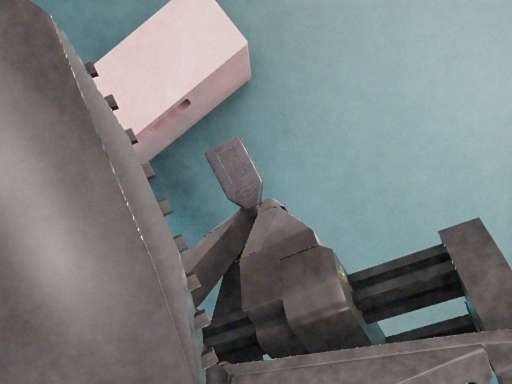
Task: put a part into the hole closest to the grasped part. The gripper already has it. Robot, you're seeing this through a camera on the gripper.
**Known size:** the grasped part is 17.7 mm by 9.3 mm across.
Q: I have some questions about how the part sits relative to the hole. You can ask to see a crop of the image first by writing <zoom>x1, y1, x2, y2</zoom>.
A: <zoom>90, 30, 330, 270</zoom>
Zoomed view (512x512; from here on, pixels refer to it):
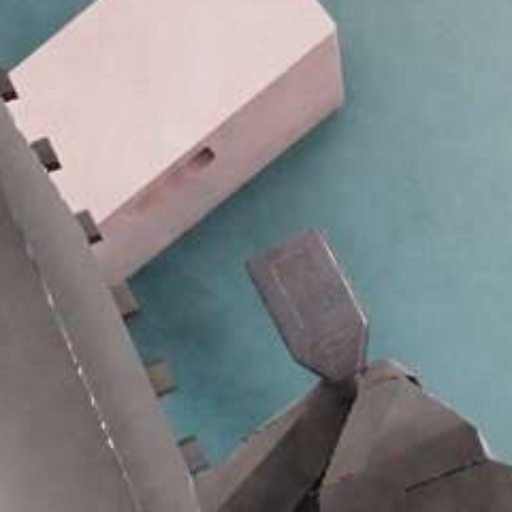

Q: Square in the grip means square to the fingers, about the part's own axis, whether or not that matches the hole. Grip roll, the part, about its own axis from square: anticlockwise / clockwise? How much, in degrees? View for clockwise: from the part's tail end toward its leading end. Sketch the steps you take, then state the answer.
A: Across its leading end, its midline runs from (244, 262) to (319, 223)
Square in the fingers, that would run from (246, 262) to (317, 223)
So it's rolled about 15° clockwise
Answer: 15° clockwise

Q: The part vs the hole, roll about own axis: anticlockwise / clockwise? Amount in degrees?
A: 1° clockwise

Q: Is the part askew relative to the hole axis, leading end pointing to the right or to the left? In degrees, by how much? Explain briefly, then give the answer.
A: Leading end at (281, 242)
30 mm back along its center line: (348, 372)
If it were straight, that would be at (372, 356)
The difference has a component of 28.8 px to the left
At about 4.82 px/mm, that's 28.8 / 4.82 = 6.0 mm
Its tail end leans asin(6.0 / 30) = 12° that way, so its leading end points to the right
Answer: 12° right

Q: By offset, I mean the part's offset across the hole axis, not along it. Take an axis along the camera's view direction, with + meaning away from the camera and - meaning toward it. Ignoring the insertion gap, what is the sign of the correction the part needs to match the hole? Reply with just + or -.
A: -

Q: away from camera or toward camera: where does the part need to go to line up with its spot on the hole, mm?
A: toward camera, 4.0 mm
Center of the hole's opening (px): (169, 185)
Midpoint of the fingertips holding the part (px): (361, 382)
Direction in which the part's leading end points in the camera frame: [-0.46, -0.89, -0.04]
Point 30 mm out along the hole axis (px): (263, 302)
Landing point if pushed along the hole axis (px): (213, 157)
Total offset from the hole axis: 11.2 mm
